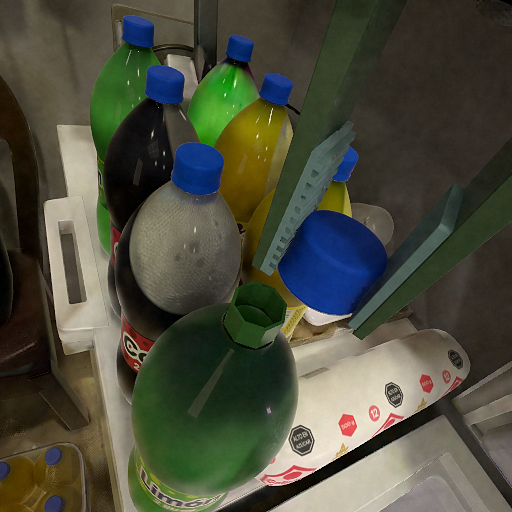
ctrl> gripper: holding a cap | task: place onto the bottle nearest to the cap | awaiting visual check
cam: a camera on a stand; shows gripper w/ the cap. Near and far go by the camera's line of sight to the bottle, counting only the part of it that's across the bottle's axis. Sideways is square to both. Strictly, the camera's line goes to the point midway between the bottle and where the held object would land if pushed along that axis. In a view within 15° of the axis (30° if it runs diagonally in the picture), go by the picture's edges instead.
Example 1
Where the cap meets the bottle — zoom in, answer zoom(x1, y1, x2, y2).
zoom(170, 190, 400, 420)
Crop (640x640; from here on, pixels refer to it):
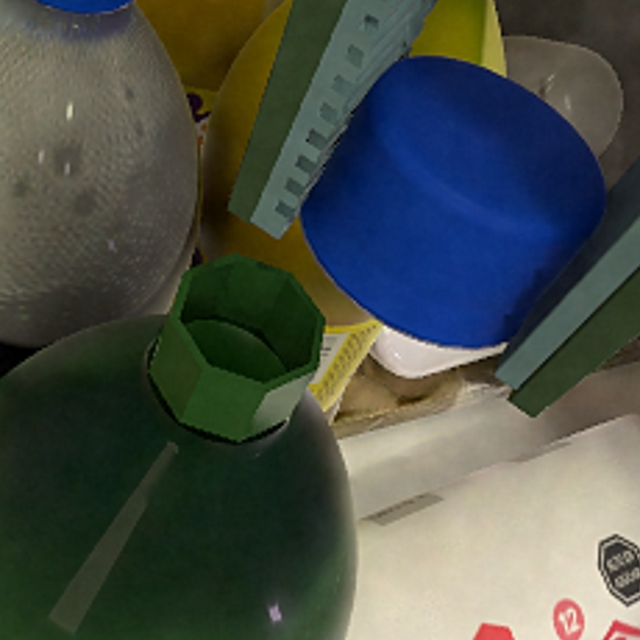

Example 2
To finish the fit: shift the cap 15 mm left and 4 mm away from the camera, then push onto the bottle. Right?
No. Swing the cap's back end 4 deg towards the camera, pivoting on its lower end. Then make that move, and slide it straight on.

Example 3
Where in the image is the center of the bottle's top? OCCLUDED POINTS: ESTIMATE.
x=249, y=319

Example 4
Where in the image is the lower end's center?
x=418, y=243

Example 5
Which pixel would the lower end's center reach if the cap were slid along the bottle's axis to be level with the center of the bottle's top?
x=325, y=390

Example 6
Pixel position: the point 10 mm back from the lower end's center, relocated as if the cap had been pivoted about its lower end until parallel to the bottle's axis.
x=453, y=189
